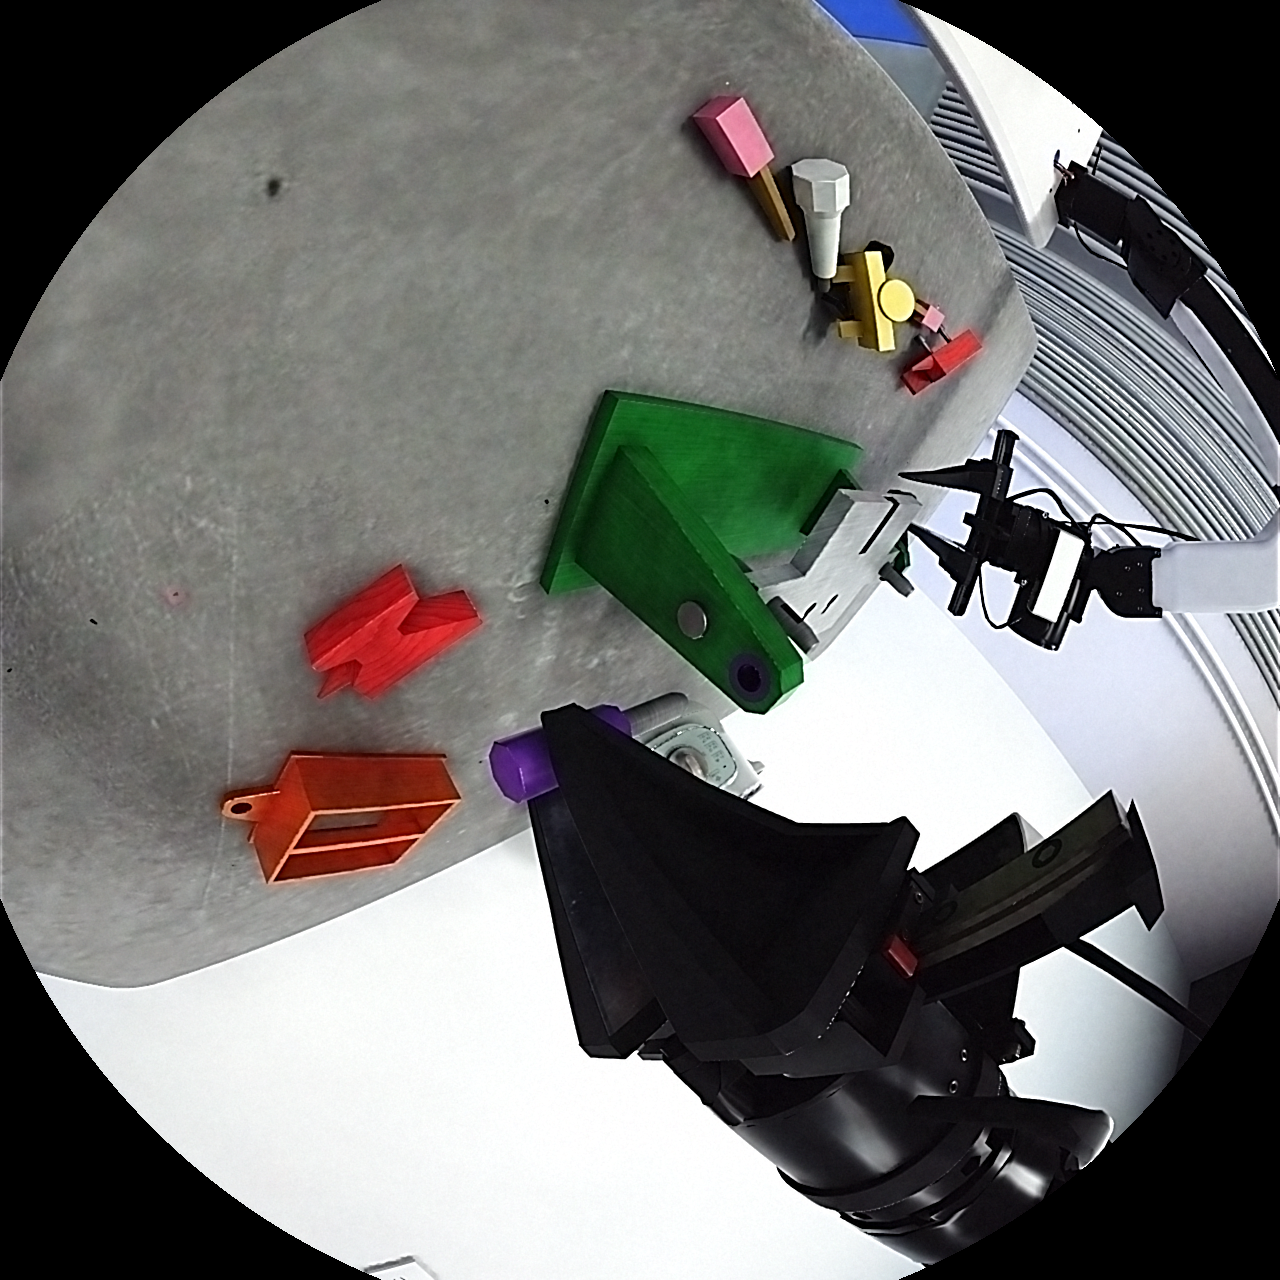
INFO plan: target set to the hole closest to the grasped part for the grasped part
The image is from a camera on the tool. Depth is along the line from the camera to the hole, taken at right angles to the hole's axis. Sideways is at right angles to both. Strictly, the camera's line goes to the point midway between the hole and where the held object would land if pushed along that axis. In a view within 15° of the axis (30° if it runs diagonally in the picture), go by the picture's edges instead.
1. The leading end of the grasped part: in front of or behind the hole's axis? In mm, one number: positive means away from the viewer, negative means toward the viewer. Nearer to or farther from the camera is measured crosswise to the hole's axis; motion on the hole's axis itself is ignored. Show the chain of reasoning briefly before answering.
Leading end at [681, 701], hole at [749, 678]
Gap along the axis ≈ 31.4 mm
Pushed straight in, it lands at [742, 672]
Its miss has a component of 3.6 px away from the viewer
Scale that way ≈ 2.14 px/mm
Offset = 3.6 / 2.14 = 1.7 mm
Answer: 1.7
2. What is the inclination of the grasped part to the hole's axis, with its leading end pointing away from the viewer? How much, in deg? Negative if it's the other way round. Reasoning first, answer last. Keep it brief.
If it were straight, the grasped part would be seen about 49° from end-on
It's seen about 42° from end-on
Its back end leans 49 - 42 = 7° toward the viewer, so its leading end points away from the viewer
Answer: 7
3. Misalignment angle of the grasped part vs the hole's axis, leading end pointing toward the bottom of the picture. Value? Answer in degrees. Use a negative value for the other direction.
1
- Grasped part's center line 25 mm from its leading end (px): [624, 725]
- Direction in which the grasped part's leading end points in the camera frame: [0.68, -0.17, 0.71]
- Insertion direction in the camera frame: [0.74, -0.23, 0.63]
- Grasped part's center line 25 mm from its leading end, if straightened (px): [619, 729]
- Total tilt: 7°
